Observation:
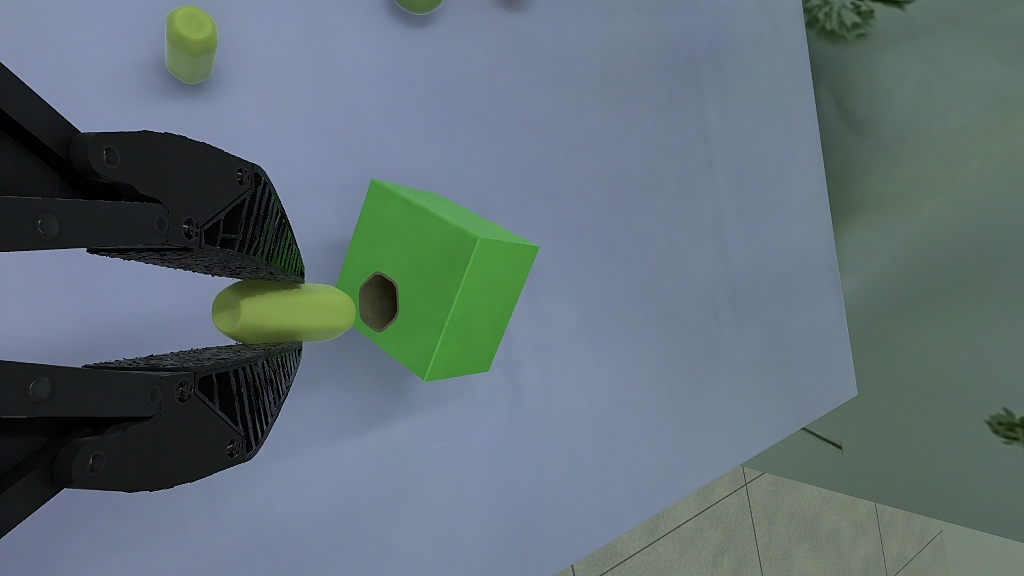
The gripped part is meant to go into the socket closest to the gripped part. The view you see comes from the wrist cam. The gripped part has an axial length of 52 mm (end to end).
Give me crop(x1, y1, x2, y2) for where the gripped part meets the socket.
crop(180, 140, 510, 470)
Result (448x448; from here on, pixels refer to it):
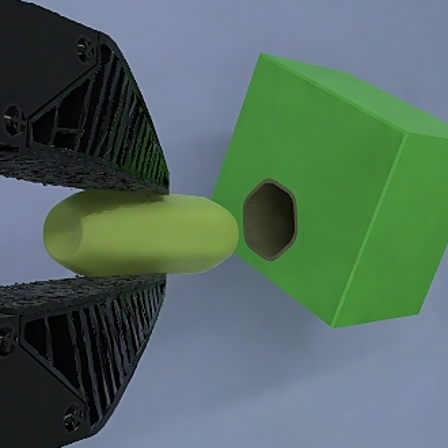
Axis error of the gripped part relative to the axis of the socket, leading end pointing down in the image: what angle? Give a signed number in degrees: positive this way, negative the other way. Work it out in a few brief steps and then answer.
Leading end at (220, 234)
50 mm back along its center line: (71, 232)
If it were straight, that would be at (45, 238)
The difference has a component of 5.5 px up in the image
At about 4.42 px/mm, that's 5.5 / 4.42 = 1.2 mm
Its back end leans asin(1.2 / 50) = 1° that way, so its leading end points down in the image
Answer: 1
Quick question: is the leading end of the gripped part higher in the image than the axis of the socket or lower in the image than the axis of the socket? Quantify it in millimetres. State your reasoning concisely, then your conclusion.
Leading end at (220, 234), socket at (269, 219)
Gap along the axis ≈ 25.3 mm
Pushed straight in, it lands at (286, 233)
Its miss has a component of 14.1 px down in the image
Scale that way ≈ 3.22 px/mm
Offset = 14.1 / 3.22 = 4.4 mm
Answer: Lower, 4.4 mm
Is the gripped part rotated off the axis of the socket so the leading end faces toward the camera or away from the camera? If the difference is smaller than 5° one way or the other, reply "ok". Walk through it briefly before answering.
If it were straight, the gripped part would be seen about 50° from end-on
It's seen about 40° from end-on
Its back end leans 50 - 40 = 10° toward the camera, so its leading end points away from the camera
Answer: Away
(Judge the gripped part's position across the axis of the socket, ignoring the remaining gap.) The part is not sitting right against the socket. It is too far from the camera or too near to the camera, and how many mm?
Too near to the camera, by 7.3 mm.
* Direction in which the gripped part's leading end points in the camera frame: [0.40, 0.05, 0.92]
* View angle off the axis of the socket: 47°
